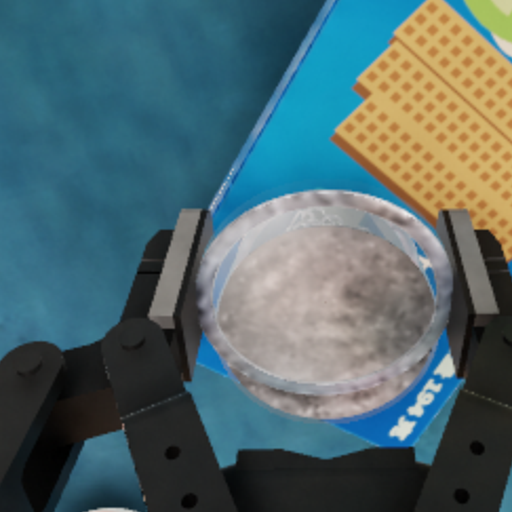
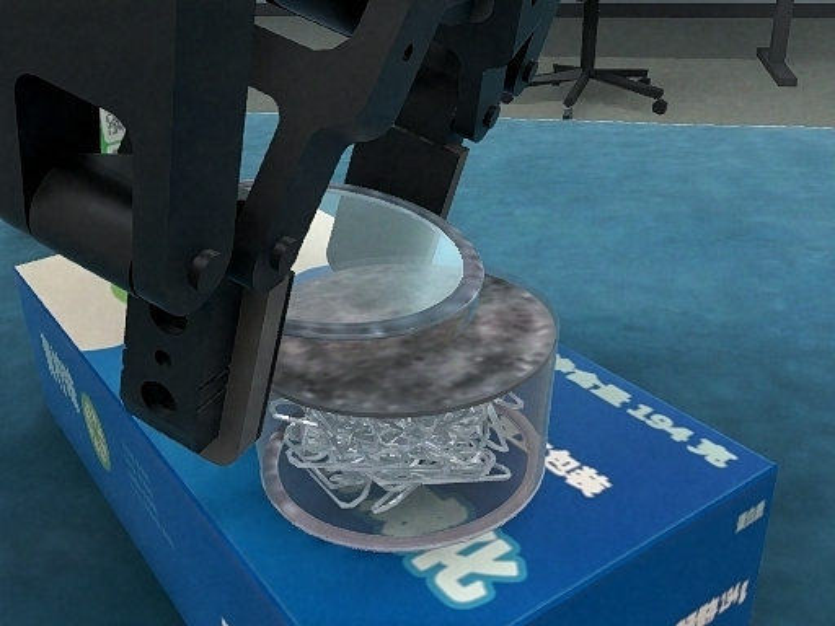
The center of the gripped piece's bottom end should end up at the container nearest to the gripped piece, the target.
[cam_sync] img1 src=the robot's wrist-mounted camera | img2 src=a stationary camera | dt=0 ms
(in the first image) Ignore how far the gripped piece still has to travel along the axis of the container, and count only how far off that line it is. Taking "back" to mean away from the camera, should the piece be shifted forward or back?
back
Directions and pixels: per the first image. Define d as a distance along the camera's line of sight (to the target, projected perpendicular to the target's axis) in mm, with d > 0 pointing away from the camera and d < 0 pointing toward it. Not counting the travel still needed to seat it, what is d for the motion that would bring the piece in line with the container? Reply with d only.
16.1
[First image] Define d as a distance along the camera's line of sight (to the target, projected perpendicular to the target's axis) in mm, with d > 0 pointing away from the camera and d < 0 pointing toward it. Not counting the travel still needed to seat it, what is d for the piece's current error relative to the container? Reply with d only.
-16.1
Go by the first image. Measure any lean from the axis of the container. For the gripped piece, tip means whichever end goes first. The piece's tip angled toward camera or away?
toward
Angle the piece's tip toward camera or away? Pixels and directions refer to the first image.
away
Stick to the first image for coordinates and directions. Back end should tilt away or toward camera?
toward
